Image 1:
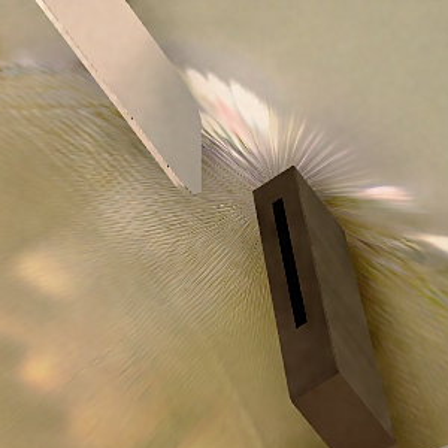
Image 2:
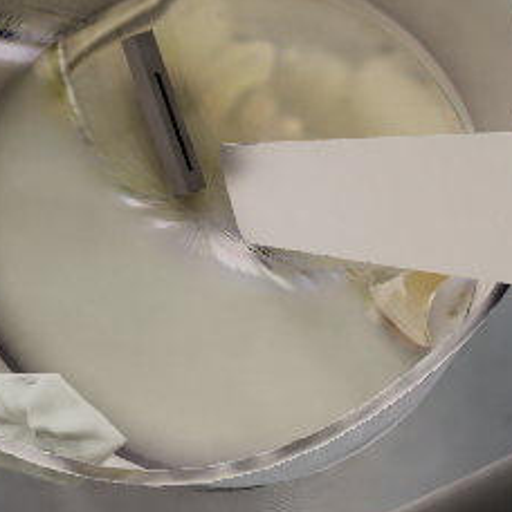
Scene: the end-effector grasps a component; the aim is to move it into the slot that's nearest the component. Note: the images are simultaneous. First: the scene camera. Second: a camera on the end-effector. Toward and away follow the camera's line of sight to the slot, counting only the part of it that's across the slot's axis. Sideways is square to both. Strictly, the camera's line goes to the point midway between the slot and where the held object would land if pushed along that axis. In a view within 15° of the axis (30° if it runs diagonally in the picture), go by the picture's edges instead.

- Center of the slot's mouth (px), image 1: (288, 260)
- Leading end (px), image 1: (199, 157)
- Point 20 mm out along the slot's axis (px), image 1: (215, 166)
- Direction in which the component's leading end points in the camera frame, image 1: [0.53, 0.70, 0.48]
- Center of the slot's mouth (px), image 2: (173, 121)
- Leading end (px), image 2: (229, 193)
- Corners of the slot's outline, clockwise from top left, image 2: (154, 73), (159, 72), (193, 169), (188, 171)
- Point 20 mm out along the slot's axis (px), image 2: (194, 117)
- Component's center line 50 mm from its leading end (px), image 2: (291, 198)
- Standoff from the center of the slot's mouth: 0.008 m
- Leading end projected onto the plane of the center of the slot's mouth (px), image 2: (220, 193)
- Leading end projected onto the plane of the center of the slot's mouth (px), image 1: (227, 193)
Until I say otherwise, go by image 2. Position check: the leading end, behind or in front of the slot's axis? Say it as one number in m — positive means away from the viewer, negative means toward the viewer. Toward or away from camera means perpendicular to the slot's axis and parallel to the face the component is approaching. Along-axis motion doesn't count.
0.016
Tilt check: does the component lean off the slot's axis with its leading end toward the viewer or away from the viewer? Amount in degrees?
Away, 1°
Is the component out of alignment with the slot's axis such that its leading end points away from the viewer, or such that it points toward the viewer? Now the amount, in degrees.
Away, 1°
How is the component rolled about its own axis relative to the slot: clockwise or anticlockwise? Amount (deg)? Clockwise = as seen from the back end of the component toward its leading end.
Clockwise, 3°
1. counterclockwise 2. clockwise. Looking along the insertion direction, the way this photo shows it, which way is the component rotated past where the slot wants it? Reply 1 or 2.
2
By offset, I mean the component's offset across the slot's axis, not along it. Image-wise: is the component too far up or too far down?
Too far down
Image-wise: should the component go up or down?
Up
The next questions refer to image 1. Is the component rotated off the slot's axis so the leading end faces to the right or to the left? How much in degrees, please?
Left, 2°
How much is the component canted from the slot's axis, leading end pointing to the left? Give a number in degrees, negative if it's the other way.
2
